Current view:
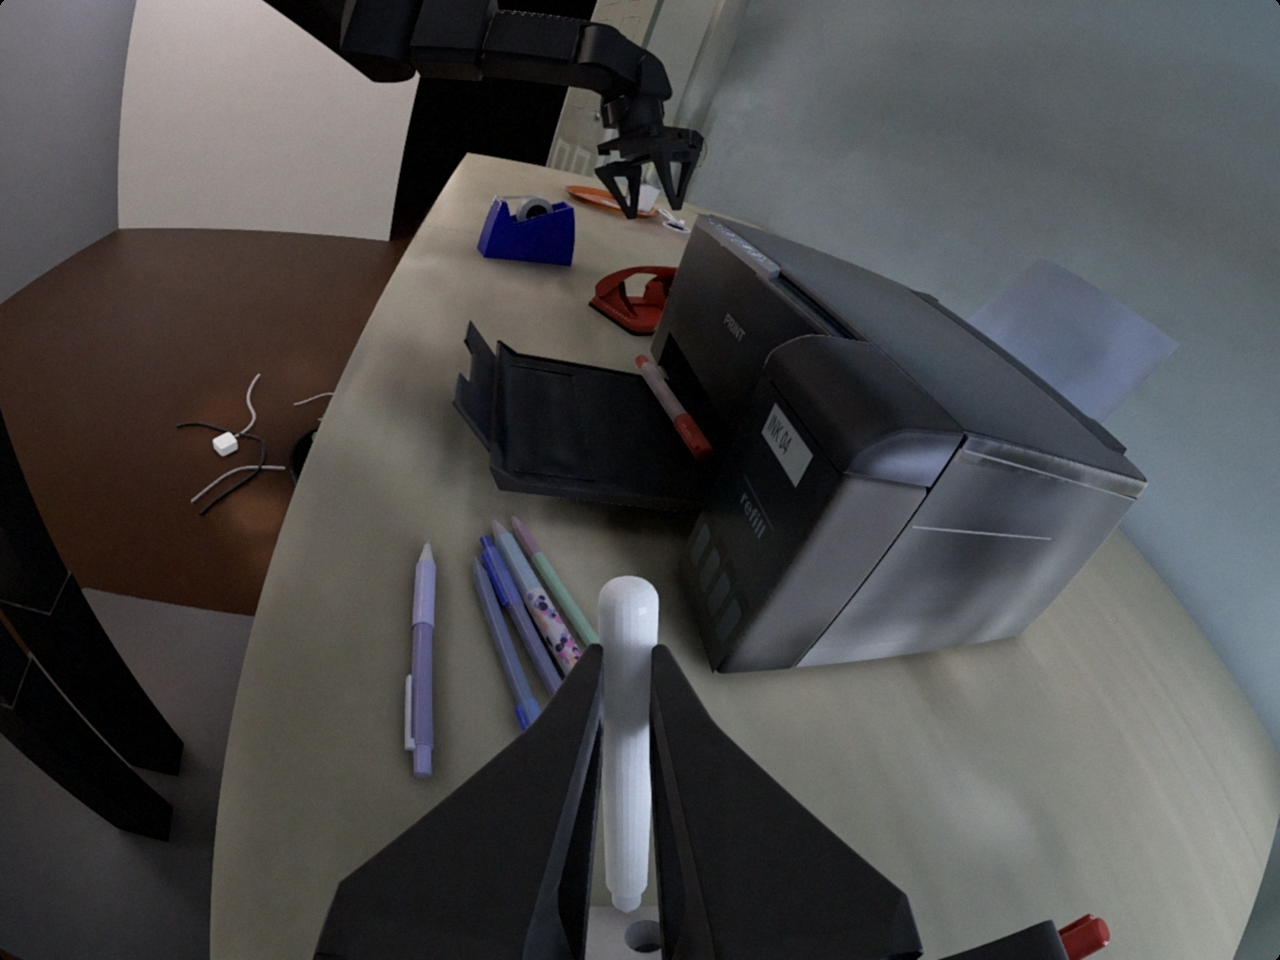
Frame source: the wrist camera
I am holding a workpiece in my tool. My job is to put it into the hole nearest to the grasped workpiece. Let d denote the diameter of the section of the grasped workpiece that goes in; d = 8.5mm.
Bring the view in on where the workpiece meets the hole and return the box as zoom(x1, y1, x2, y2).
zoom(540, 790, 710, 960)
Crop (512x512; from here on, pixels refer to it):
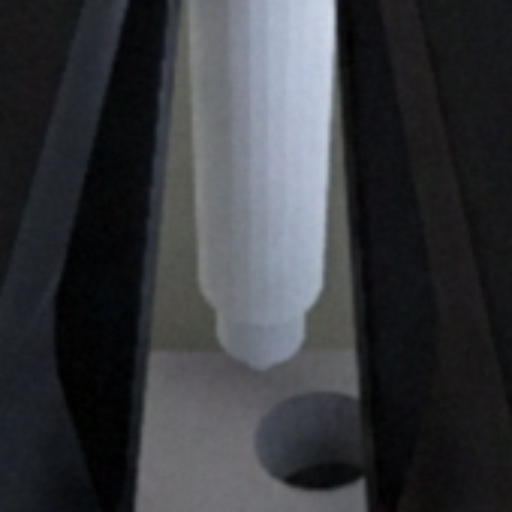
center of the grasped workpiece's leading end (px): (260, 364)
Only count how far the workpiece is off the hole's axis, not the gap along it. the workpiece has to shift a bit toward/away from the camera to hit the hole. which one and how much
toward, 10.3 mm
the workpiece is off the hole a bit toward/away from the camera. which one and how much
away, 10.3 mm
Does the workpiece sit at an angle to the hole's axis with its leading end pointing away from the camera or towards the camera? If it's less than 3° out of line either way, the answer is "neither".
away
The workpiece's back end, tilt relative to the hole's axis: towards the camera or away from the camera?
towards
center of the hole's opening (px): (320, 440)
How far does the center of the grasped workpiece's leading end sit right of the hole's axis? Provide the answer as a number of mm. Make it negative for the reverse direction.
-4.8
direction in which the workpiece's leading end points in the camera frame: [-0.02, 0.97, 0.25]
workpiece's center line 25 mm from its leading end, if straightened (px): (237, 220)
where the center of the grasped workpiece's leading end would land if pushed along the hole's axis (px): (262, 371)
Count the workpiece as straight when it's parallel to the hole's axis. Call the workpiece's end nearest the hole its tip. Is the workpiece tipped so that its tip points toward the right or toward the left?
Its tip points toward the left.
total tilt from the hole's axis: 8°
